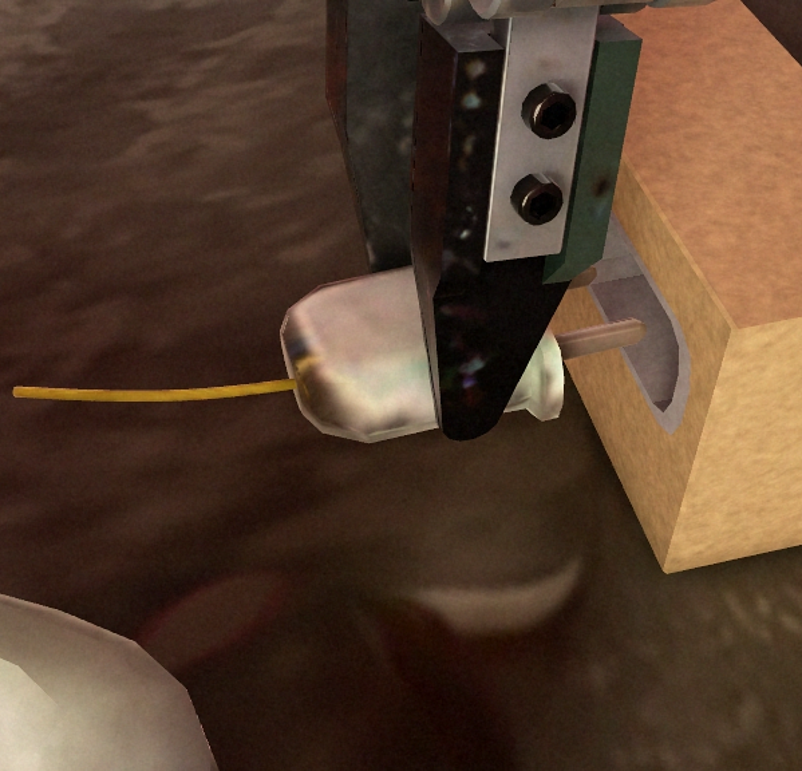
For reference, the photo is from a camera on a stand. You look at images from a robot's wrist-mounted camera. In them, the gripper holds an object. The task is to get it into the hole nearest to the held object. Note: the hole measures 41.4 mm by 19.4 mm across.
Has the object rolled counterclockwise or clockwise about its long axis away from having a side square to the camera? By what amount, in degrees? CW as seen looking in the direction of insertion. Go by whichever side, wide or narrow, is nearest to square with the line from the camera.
Clockwise, 36 deg
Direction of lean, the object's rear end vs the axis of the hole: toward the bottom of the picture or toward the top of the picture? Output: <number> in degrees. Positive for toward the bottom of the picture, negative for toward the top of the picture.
2
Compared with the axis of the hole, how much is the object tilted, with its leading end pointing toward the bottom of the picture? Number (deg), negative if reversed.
-2
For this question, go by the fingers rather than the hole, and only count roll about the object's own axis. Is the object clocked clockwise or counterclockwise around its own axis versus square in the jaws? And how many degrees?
Counterclockwise, 1 deg
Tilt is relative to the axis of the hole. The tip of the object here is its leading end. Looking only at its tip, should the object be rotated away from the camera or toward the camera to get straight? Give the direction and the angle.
Toward the camera, 3°
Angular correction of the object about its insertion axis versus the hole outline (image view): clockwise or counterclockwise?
clockwise
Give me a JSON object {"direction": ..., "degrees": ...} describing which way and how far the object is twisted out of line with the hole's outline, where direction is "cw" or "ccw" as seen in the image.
{"direction": "ccw", "degrees": 11}
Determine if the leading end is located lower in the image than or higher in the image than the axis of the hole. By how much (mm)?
Higher, 1 mm
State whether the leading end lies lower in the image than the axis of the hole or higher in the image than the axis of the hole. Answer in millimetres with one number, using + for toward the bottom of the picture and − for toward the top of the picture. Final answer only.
-1
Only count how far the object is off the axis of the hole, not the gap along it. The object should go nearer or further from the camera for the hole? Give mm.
Further, 14 mm.
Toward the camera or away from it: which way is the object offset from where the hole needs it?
Toward
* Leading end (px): [618, 298]
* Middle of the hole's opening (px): [626, 300]
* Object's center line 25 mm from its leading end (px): [466, 332]
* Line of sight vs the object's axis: 67 deg
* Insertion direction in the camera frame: [0.98, -0.19, 0.09]
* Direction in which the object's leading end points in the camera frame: [0.96, -0.22, 0.14]
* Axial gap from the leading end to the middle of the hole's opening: 7 mm
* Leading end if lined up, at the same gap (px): [589, 307]
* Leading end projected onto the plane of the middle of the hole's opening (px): [657, 291]
